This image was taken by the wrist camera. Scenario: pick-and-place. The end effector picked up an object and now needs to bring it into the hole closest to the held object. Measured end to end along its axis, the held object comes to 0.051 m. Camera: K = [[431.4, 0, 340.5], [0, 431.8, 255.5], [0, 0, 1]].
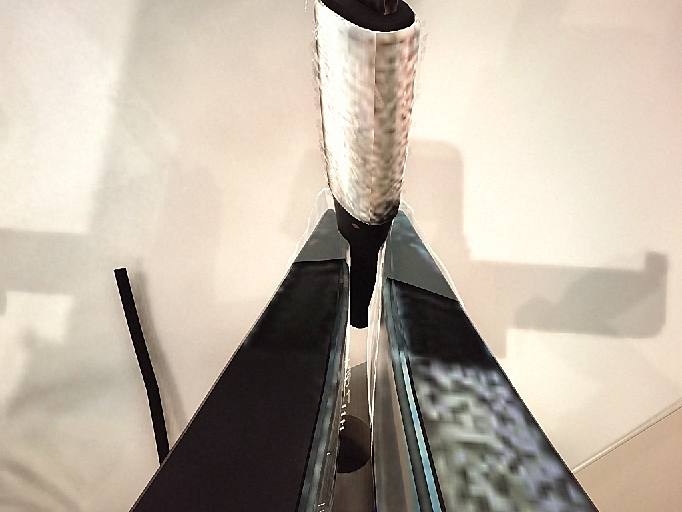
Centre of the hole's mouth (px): (341, 442)
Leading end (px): (360, 316)
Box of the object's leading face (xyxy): [345, 304, 375, 329]
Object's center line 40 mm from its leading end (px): (364, 54)
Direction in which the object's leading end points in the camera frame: [0.03, 0.64, 0.77]
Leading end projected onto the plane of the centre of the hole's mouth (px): (367, 400)

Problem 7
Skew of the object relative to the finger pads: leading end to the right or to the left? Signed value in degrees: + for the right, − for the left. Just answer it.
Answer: 2.3

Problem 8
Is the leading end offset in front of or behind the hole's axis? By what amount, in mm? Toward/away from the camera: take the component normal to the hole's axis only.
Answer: Behind, 7.5 mm

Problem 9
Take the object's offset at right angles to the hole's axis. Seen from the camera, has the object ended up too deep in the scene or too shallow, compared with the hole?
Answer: Too deep

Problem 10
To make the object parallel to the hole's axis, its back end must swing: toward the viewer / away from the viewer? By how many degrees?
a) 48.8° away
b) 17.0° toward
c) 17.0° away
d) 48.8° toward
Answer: c

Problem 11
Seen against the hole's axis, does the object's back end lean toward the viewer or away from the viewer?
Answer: Toward

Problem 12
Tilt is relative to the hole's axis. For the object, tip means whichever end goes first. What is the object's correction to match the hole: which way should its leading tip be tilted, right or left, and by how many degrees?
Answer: Right, 2.3 degrees

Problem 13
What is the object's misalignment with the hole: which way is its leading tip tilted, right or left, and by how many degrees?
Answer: Left, 2.3 degrees
